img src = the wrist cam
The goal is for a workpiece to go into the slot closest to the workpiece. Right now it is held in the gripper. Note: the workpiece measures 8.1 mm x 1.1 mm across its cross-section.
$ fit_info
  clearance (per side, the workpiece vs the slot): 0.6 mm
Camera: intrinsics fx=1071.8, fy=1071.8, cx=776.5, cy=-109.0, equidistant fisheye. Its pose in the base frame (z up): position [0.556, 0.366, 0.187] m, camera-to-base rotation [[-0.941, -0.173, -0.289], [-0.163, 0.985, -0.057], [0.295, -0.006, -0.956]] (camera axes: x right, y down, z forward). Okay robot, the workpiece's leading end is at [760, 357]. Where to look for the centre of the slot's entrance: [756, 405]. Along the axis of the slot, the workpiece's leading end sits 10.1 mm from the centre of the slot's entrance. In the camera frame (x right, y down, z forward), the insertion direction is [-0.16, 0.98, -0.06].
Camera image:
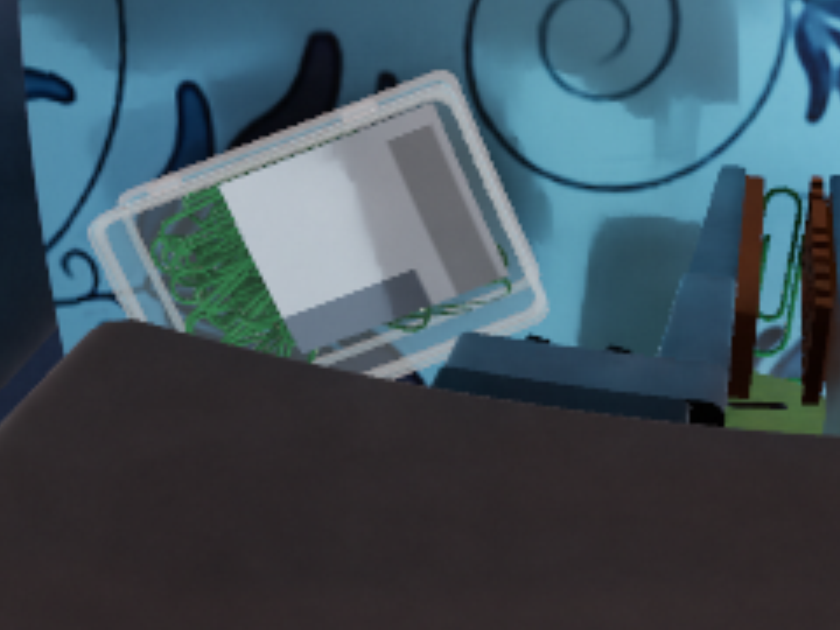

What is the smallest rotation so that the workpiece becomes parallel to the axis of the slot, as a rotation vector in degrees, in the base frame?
[3, 0, -1]

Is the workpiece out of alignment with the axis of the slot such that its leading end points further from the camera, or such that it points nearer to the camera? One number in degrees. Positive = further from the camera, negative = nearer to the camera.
2.8

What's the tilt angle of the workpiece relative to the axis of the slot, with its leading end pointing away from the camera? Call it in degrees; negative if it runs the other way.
2.8

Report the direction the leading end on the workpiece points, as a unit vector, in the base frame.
[-0.02, 1.00, -0.04]

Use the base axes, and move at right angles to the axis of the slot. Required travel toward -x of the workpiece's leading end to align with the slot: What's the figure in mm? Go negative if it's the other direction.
1.9

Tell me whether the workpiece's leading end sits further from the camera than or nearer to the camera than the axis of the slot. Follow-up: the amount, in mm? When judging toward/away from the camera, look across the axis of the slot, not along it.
3.1 mm nearer

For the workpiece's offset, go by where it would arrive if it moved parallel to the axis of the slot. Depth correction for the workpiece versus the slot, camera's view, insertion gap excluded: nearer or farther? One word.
farther

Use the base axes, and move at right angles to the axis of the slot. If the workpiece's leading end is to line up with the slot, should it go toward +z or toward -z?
-z

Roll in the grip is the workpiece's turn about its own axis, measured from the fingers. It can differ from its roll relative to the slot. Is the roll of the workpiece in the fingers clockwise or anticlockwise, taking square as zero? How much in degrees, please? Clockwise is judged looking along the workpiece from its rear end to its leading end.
Hard to tell from this view: somewhere between 15.0° clockwise and 18.0° anticlockwise. A closer look or another angle would help.

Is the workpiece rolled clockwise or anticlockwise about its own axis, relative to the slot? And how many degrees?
Hard to tell from this view: probably between 29.0° clockwise and 3.0° anticlockwise. A closer look or another angle would help.

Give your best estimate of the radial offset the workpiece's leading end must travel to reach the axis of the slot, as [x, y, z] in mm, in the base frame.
[-1.9, 0.0, -2.6]

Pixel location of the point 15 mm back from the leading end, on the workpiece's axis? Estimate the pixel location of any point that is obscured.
[775, 272]

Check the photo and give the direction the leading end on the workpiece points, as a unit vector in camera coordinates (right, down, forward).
[-0.16, 0.99, -0.01]

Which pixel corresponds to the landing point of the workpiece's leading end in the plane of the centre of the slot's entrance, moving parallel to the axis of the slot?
[750, 411]
